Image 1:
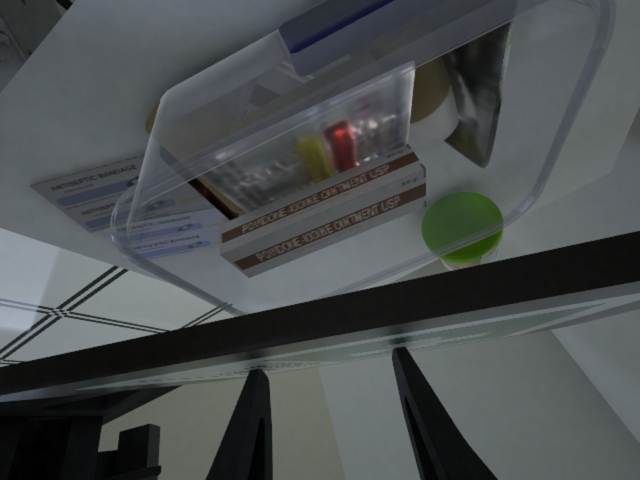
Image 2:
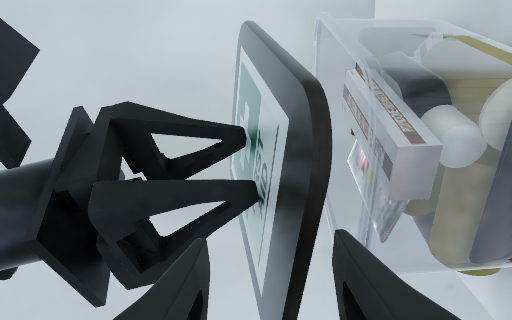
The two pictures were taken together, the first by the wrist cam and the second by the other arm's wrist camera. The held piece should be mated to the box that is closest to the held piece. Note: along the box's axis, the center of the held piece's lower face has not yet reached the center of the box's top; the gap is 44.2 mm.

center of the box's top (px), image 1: [367, 224]
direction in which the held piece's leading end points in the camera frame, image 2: [0.98, 0.00, 0.20]
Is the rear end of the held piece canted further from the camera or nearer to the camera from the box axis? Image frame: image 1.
further
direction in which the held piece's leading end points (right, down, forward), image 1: [-0.13, -0.90, 0.43]
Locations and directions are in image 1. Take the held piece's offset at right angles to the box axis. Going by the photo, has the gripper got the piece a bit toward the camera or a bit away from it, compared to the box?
A bit away from the camera, 1.1 mm.
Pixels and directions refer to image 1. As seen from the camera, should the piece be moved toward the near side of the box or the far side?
near
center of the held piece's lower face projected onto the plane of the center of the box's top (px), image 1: [309, 248]
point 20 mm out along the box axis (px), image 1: [384, 259]
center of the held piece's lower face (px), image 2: [261, 154]
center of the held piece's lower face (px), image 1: [337, 340]
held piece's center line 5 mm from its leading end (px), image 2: [253, 154]
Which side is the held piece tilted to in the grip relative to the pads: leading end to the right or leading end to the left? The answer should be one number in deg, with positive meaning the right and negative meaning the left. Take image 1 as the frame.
0
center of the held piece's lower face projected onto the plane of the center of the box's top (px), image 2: [335, 152]
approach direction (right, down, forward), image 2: [1.00, -0.03, -0.03]
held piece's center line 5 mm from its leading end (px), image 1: [339, 354]
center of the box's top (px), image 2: [328, 129]
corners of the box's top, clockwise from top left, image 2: [314, 6], [379, 76], [349, 312], [309, 149]
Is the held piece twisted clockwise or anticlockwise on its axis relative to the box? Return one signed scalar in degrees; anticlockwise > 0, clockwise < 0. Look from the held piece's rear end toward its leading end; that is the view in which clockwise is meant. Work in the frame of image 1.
1
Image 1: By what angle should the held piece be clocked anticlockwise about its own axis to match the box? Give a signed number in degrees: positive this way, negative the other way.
-1
